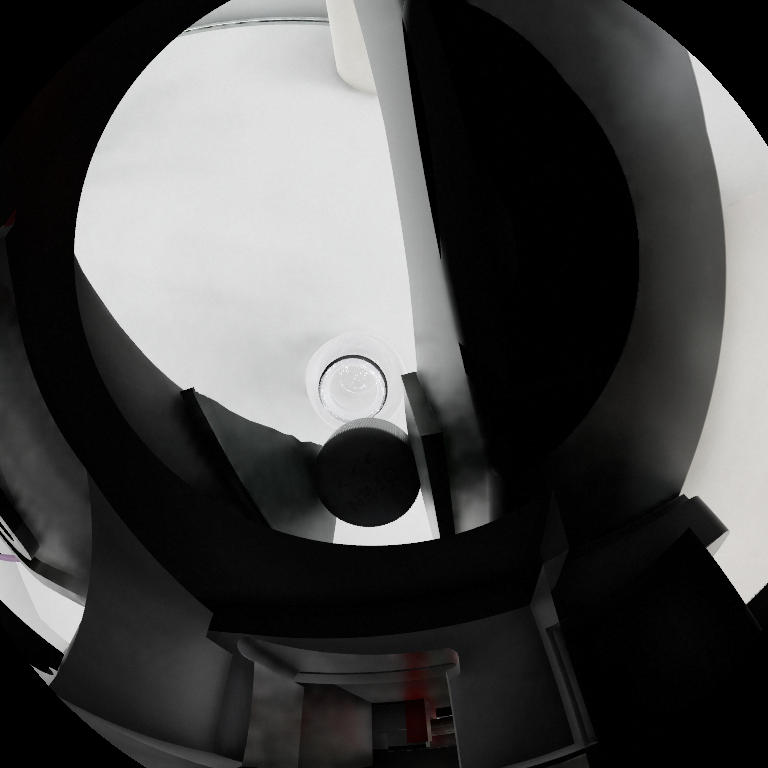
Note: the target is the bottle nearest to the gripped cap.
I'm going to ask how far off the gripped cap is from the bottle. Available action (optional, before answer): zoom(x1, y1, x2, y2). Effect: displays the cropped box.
zoom(280, 310, 520, 550)
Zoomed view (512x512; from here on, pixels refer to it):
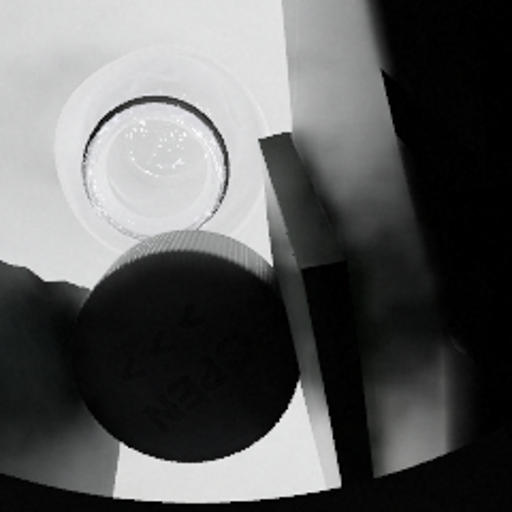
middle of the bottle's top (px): (153, 178)
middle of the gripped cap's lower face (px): (191, 330)
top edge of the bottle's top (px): (152, 111)
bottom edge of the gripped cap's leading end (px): (193, 422)
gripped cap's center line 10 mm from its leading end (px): (185, 355)
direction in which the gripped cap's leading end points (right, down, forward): [0.04, -0.07, 1.00]
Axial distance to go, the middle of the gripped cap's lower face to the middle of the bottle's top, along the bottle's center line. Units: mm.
Hard to tell when looking along the axis: probably 26 to 40 mm. A side view would settle it.
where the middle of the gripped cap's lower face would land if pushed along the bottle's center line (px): (188, 274)
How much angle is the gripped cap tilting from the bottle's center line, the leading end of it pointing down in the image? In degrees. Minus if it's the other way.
1
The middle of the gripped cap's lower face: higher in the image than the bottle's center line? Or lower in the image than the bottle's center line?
lower
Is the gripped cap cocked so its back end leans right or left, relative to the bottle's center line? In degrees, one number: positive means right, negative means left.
-6
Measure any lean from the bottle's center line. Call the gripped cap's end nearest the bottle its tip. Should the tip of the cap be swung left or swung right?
It should be swung left.
